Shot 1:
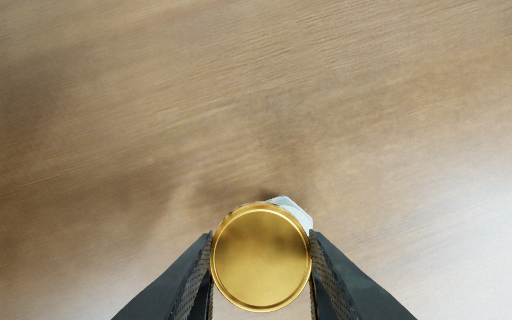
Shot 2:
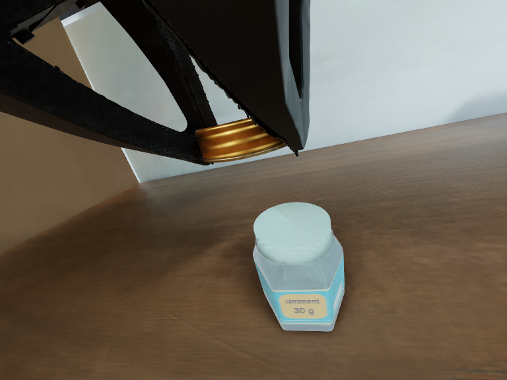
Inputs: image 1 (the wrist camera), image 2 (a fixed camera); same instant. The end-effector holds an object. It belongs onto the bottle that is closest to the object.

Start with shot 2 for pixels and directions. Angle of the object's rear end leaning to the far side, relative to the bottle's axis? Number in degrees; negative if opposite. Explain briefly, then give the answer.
If it were straight, the object would be seen about 82° from end-on
It's seen about 81° from end-on
Its rear end leans 82 - 81 = 1° to the near side, so its leading end points to the far side
Answer: -1
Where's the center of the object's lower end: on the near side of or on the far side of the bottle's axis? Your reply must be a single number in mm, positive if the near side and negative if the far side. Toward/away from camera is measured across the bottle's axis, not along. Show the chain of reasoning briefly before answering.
Leading end at (249, 147), bottle at (289, 220)
Gap along the axis ≈ 34.9 mm
Pushed straight on, it lands at (265, 217)
Its miss has a component of 7.6 px to the far side
Scale that way ≈ 1.15 px/mm
Offset = 7.6 / 1.15 = 6.6 mm
Answer: -6.6
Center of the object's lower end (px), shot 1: (260, 249)
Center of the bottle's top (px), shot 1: (283, 235)
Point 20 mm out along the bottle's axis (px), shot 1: (286, 244)
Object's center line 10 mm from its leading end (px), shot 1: (260, 256)
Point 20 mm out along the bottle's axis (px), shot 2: (282, 180)
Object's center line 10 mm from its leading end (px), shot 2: (243, 123)
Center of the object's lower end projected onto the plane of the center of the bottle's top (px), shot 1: (260, 233)
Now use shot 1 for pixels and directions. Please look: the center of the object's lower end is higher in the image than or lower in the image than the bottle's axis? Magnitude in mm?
1.1 mm higher
